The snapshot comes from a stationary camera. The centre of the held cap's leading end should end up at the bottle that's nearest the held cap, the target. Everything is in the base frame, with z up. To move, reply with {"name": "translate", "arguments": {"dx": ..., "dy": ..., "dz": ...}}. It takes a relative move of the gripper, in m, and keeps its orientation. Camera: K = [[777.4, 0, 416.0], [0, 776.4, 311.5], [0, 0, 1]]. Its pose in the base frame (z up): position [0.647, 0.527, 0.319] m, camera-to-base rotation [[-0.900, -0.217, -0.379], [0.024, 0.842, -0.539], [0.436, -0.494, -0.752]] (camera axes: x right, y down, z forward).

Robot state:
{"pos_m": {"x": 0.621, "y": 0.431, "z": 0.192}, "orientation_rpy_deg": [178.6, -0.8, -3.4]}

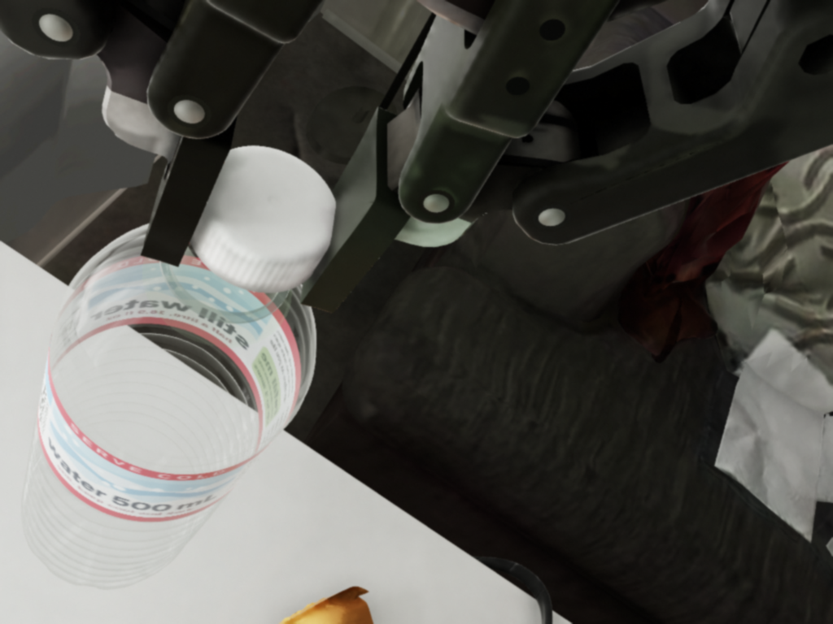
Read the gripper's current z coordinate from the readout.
0.192 m
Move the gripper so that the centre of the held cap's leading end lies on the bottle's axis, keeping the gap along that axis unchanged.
{"name": "translate", "arguments": {"dx": 0.002, "dy": -0.002, "dz": 0.000}}
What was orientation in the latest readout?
[178.6, -0.8, -3.4]
